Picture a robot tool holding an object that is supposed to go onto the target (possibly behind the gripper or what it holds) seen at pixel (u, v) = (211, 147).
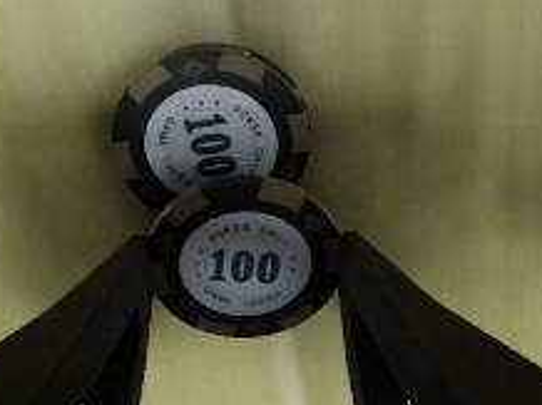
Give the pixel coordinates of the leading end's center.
[245, 256]
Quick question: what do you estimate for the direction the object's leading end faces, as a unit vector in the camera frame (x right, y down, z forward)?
[-0.06, -0.47, 0.88]
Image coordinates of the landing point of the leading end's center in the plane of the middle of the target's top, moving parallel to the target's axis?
[245, 233]
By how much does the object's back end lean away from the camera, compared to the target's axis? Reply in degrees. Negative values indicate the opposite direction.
1
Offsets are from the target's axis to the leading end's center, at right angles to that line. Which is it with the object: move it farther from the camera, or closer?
Move it closer to the camera, 21 mm.
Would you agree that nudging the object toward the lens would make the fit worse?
No
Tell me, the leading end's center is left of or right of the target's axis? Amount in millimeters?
right, 8 mm
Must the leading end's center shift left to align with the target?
yes
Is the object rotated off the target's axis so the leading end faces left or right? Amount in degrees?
0°
